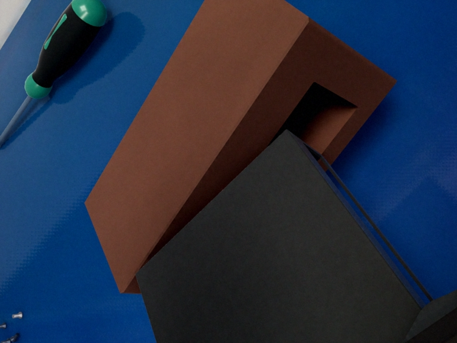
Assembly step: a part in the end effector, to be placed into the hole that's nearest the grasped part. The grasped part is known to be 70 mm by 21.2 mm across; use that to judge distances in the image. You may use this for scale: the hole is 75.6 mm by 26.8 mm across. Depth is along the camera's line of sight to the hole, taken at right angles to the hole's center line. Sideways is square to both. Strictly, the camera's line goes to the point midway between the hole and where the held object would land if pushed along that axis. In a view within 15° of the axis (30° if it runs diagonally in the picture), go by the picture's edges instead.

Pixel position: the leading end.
[226, 215]

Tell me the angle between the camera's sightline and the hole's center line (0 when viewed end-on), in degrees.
53.0°

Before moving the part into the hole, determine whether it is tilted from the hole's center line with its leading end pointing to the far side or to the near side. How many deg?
Near side, 0.7°

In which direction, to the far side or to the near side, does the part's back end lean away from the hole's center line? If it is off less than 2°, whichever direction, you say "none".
none

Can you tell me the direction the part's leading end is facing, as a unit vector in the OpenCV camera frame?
[-0.38, -0.66, 0.65]

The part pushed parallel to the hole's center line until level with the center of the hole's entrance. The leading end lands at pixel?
[213, 195]

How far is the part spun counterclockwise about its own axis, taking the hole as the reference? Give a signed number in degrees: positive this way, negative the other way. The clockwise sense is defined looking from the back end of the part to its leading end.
-8.8

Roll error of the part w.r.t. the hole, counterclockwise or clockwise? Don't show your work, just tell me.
Clockwise

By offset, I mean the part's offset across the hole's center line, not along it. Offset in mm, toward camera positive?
13.8 mm

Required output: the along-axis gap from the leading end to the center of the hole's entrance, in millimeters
10.1 mm

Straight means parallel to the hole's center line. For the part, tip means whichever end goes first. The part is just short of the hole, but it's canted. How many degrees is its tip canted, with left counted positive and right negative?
-5.8°

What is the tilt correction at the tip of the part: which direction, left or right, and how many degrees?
Left, 5.8°

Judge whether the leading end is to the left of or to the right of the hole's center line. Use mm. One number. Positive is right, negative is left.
-19.9

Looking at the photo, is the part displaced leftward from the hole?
Yes

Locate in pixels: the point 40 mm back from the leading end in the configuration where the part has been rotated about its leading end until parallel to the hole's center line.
[292, 312]

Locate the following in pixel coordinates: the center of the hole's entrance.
[272, 180]
